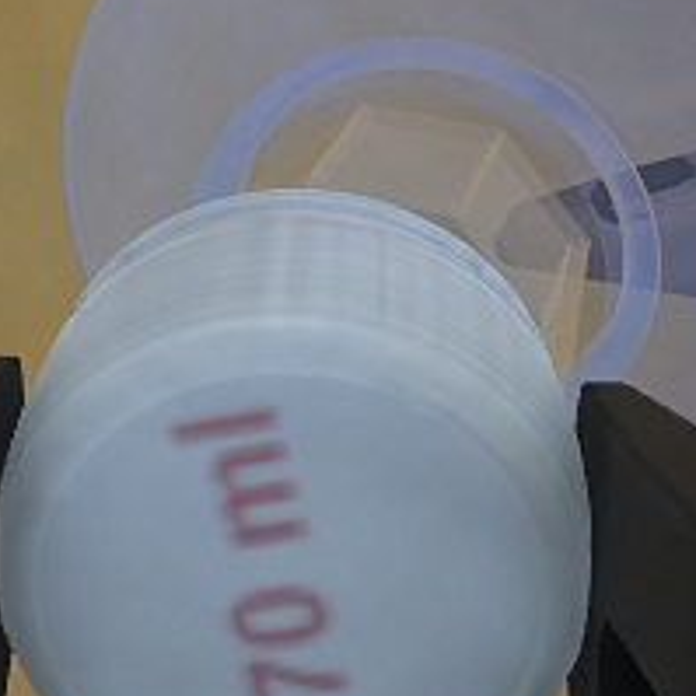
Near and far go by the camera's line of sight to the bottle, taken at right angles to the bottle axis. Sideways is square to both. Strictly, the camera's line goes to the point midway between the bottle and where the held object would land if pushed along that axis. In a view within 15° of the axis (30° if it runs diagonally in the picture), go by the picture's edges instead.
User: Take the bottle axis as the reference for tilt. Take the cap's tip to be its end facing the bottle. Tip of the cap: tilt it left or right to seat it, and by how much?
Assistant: Right by 13°
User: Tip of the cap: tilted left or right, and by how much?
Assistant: Left by 13°
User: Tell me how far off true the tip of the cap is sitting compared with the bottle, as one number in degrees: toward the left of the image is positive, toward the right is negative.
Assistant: 13°
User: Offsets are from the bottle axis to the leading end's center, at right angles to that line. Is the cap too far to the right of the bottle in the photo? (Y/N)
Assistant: N
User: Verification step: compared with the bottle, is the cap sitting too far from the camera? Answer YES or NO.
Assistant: NO
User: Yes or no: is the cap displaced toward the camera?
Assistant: Yes
